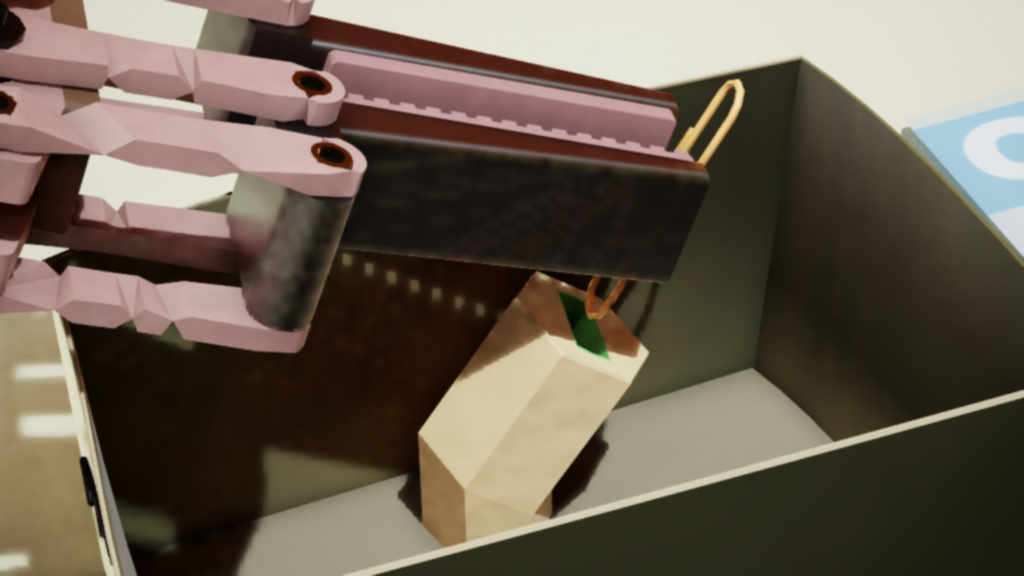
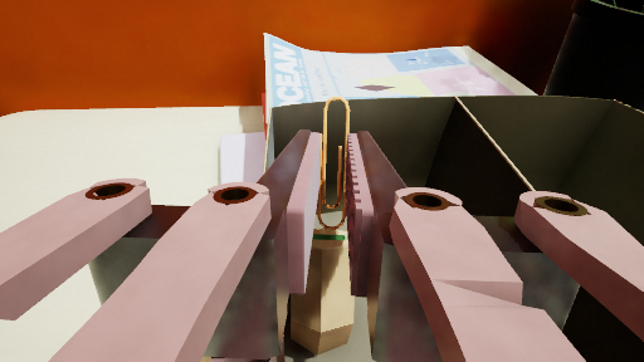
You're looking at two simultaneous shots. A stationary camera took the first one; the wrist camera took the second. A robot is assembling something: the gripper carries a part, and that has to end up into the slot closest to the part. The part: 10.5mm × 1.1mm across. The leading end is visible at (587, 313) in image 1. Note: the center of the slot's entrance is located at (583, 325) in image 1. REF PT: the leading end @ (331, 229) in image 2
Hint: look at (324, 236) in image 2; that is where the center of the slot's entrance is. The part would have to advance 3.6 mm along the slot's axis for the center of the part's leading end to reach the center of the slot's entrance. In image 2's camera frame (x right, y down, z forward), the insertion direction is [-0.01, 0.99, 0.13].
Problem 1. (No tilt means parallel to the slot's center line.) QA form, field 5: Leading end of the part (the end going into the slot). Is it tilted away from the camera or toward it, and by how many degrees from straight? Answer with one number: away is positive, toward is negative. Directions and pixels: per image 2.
3°
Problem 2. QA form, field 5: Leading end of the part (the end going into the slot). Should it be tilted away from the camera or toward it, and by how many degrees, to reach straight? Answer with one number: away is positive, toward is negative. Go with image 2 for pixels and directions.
-3°
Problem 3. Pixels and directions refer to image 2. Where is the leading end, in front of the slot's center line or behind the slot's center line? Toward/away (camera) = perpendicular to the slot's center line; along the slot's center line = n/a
In front
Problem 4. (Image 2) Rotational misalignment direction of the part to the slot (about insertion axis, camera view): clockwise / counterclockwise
clockwise
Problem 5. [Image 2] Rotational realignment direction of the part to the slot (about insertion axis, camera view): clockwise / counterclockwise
counterclockwise
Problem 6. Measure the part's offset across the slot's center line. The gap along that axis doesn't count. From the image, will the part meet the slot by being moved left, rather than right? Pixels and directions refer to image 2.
Yes
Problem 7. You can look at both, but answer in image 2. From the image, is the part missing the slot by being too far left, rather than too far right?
No
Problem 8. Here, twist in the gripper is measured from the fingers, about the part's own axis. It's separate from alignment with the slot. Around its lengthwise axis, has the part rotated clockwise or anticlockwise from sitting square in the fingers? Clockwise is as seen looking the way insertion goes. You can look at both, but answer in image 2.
Clockwise
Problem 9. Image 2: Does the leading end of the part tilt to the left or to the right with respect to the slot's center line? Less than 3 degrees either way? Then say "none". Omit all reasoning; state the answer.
none
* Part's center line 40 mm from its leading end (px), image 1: (716, 117)
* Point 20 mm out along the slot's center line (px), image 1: (651, 232)
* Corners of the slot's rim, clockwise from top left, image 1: (558, 290), (589, 303), (609, 360), (577, 347)
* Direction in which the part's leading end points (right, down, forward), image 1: [-0.48, 0.76, 0.44]
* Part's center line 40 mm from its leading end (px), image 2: (334, 118)
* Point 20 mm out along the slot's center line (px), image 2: (325, 184)
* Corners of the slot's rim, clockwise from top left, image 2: (304, 233), (345, 235), (345, 240), (302, 238)
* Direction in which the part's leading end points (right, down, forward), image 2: [-0.02, 0.98, 0.19]
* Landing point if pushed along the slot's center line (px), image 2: (330, 239)
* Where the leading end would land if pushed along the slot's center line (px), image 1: (575, 329)
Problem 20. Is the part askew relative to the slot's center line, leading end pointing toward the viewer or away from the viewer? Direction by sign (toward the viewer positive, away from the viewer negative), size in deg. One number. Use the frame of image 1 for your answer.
-2
